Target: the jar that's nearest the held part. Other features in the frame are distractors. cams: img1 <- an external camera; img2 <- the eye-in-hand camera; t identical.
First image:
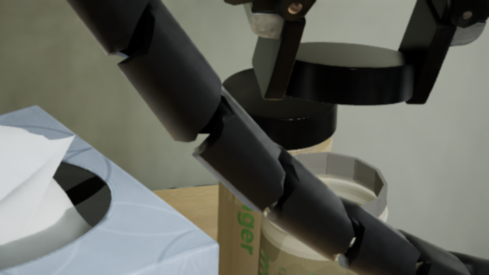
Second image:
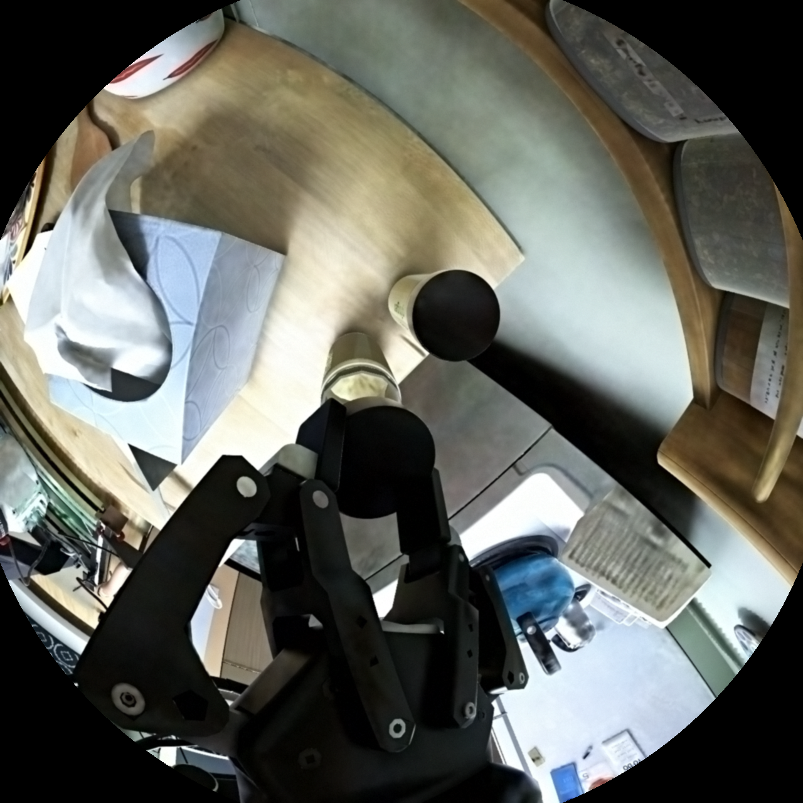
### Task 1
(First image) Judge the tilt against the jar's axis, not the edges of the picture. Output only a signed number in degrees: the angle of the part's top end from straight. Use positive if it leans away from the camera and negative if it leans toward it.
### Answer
15
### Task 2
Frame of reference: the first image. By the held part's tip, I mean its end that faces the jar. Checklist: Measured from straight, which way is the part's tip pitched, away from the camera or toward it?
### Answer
The tip is pitched 15° toward the camera.
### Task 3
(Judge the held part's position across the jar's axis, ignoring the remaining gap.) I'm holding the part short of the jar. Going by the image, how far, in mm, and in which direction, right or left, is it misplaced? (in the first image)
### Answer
2.9 mm, right
